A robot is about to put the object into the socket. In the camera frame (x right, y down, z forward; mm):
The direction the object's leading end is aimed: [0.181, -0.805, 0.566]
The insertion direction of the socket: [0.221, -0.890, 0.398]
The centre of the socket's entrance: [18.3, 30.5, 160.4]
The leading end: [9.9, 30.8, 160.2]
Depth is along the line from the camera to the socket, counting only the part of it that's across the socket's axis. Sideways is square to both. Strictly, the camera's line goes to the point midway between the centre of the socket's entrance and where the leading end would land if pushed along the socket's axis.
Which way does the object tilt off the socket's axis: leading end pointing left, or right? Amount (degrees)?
2° left

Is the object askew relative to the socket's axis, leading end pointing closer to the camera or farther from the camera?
Farther

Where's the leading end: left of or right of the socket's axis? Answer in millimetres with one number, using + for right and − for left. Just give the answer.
-8.1

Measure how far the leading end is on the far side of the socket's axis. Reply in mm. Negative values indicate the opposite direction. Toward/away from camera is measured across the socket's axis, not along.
-0.4
